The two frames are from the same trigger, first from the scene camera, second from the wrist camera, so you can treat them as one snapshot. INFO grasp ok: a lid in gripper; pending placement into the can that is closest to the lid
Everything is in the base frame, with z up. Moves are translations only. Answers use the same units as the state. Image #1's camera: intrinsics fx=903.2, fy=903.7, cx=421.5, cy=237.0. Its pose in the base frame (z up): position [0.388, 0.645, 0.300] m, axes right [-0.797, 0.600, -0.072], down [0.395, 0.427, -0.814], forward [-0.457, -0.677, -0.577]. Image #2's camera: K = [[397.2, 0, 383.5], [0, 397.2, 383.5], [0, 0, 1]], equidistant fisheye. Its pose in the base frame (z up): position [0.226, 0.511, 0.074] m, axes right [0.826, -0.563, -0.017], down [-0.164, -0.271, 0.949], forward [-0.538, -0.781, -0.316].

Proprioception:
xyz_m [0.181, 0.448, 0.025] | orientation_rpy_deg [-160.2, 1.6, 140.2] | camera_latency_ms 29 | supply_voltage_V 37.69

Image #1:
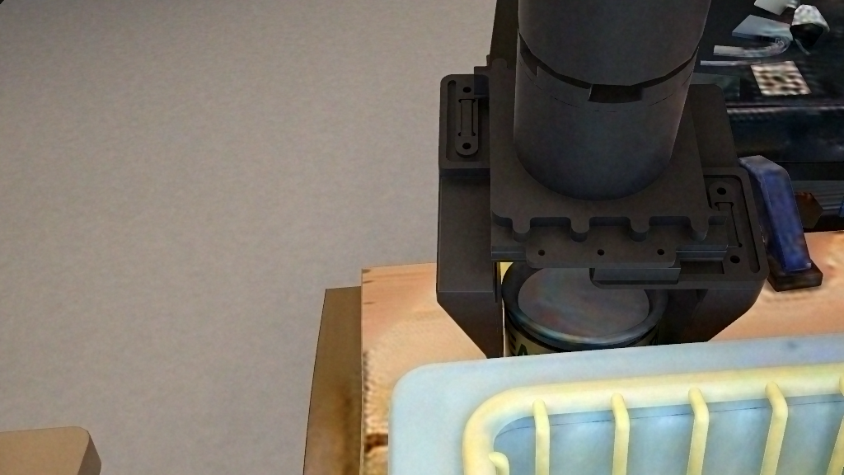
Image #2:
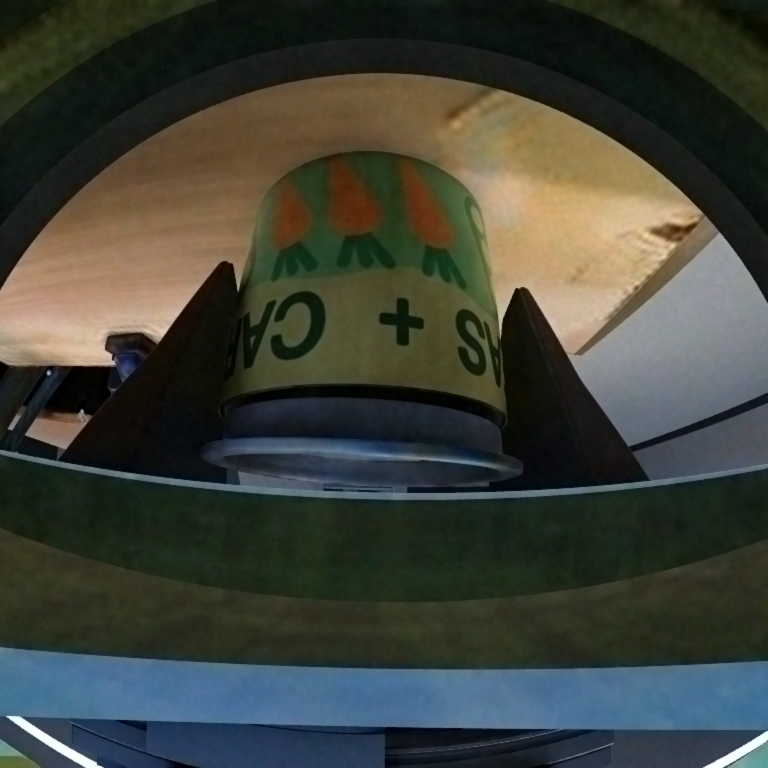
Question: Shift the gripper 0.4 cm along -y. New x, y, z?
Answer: [0.181, 0.444, 0.025]
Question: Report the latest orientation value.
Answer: [-160.2, 1.6, 140.2]
